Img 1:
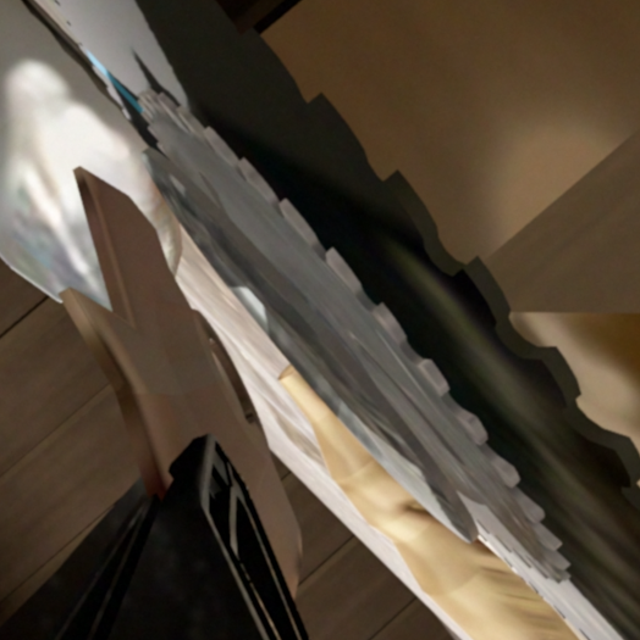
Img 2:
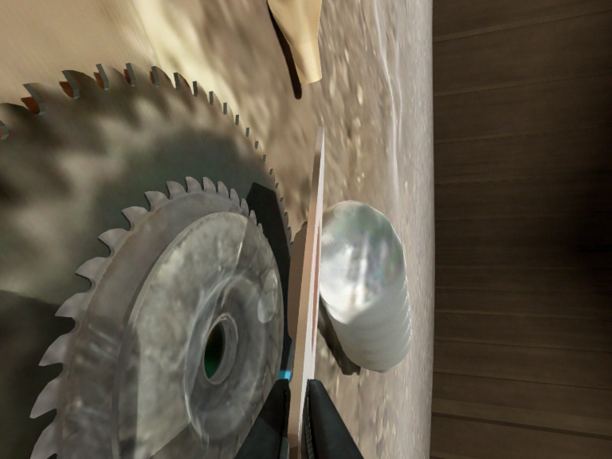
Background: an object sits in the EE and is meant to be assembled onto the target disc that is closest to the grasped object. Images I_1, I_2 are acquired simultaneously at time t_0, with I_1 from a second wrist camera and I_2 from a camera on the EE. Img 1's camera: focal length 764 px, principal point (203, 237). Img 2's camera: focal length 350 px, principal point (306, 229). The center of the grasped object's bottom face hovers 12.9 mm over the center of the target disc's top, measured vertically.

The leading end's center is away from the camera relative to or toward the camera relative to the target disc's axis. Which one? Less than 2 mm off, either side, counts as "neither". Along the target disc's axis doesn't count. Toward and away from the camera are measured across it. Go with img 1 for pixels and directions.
away

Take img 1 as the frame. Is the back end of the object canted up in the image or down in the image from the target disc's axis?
up

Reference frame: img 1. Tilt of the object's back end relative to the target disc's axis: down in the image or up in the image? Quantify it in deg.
up, 14 degrees

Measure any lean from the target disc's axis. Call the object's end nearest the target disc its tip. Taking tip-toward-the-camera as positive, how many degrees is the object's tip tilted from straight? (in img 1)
6 degrees

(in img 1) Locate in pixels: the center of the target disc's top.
(298, 365)

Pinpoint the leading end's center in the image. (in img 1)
(232, 382)

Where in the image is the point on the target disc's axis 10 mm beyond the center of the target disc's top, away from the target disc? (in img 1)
(260, 399)

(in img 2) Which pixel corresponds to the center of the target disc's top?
(233, 343)

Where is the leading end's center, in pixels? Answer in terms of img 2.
(293, 283)

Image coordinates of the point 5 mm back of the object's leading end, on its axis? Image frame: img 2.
(307, 284)

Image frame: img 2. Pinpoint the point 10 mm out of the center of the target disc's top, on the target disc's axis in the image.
(261, 346)

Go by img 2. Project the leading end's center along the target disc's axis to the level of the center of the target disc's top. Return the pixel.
(262, 282)

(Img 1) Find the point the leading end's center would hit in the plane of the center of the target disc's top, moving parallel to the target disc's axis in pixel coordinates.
(274, 346)

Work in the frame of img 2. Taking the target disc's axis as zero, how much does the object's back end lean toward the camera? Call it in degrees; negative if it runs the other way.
-15

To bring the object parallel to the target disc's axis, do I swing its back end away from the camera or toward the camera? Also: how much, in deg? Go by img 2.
toward, 15 degrees
